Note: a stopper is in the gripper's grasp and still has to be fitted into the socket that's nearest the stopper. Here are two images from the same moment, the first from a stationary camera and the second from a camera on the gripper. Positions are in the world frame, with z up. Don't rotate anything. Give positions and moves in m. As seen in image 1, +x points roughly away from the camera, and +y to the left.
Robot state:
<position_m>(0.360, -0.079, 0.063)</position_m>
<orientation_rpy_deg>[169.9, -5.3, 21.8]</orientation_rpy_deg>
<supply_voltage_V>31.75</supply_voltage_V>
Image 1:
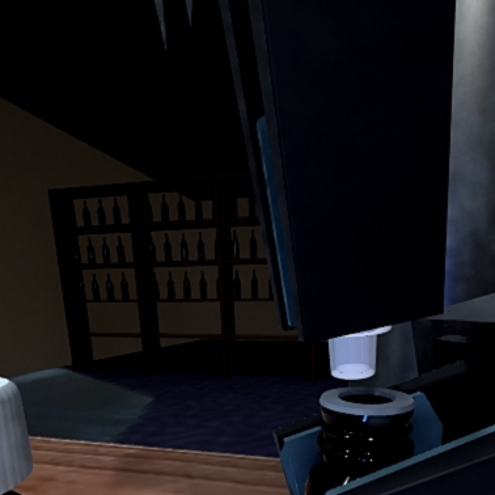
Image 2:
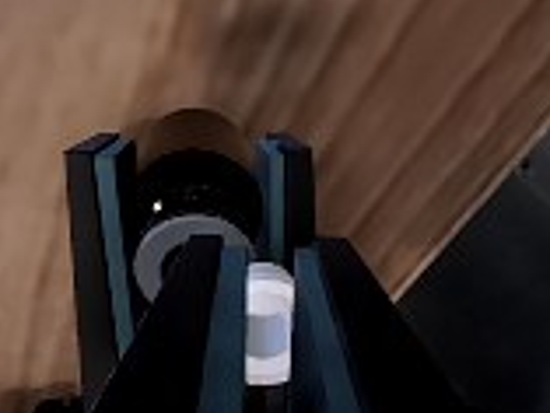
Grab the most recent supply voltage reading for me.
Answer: 31.75 V
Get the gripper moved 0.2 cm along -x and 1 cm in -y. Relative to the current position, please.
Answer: (-0.002, -0.010, 0.000)
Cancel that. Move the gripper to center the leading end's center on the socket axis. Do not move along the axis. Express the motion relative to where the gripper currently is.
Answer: (-0.010, -0.002, 0.000)
